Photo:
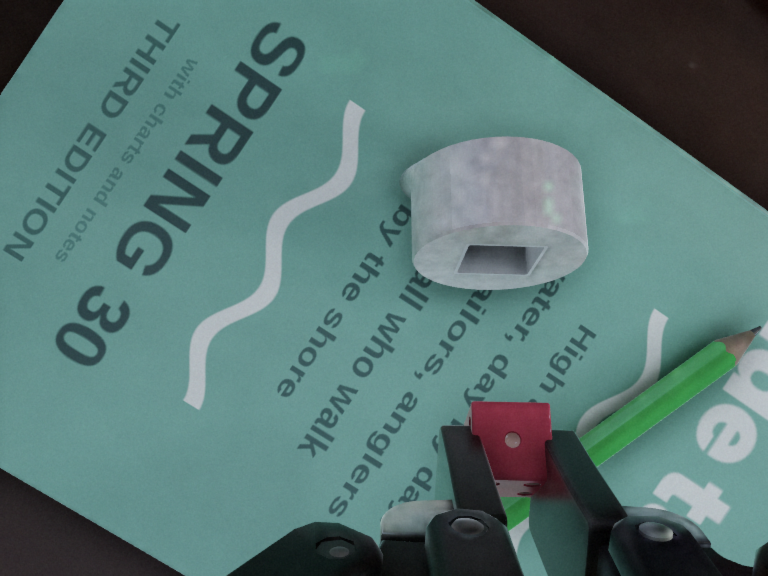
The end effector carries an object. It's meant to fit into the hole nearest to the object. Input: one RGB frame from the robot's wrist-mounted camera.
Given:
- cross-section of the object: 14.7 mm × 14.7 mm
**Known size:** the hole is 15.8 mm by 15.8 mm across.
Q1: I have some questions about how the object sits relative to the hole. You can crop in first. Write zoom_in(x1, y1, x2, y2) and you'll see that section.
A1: zoom_in(330, 170, 730, 570)
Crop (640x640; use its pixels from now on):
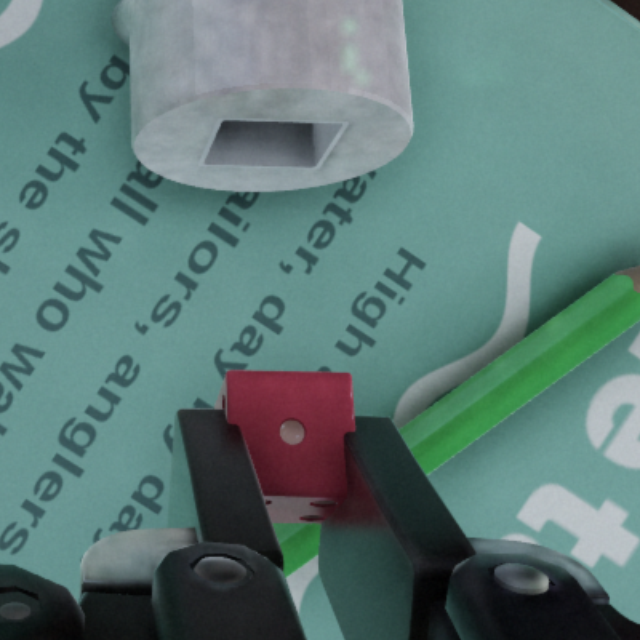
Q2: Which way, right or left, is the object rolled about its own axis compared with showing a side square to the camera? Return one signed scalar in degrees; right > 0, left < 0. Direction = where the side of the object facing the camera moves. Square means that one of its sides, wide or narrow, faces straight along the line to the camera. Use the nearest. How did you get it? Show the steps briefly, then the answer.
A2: Across its leading end, its midline runs from [219, 387] to [340, 390]
Square to the camera, that would run from [219, 390] to [341, 387]
So it's rolled about 9° right
Final answer: 9
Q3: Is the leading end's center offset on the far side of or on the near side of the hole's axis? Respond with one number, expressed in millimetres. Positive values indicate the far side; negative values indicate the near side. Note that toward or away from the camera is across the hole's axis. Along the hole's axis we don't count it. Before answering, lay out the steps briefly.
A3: Leading end at [280, 388], hole at [270, 144]
Gap along the axis ≈ 34.1 mm
Pushed straight in, it lands at [266, 129]
Its miss has a component of 15.3 px to the near side
Scale that way ≈ 2.85 px/mm
Offset = 15.3 / 2.85 = 5.4 mm
Final answer: -5.4
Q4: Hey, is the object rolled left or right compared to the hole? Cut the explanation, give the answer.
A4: Left
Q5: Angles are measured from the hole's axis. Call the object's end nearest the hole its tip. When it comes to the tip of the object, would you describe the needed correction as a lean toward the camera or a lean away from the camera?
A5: Toward
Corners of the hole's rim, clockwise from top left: [222, 120], [343, 123], [315, 167], [202, 164]
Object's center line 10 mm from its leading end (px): [283, 470]
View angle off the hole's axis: 68°
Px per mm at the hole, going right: 7.6
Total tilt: 6°
